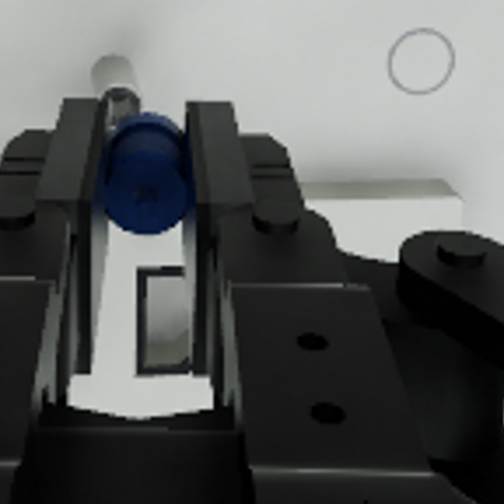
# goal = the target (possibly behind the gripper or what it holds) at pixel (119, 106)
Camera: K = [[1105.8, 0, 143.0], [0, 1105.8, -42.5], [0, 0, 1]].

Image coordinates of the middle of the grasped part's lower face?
(147, 150)

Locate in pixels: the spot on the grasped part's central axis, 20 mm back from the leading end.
(145, 208)

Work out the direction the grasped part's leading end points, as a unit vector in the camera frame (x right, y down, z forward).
[0.01, -0.22, 0.98]

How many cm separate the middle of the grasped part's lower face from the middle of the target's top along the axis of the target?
1.8 cm

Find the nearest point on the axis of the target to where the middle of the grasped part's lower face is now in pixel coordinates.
(128, 148)

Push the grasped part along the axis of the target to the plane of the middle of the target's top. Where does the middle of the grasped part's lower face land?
(136, 107)

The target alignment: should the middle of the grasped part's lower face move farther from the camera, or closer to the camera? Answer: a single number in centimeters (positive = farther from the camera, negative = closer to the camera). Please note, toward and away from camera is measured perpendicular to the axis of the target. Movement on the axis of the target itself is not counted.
-0.1

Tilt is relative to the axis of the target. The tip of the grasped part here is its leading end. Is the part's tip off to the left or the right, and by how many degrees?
The right, 6°

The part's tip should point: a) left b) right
a
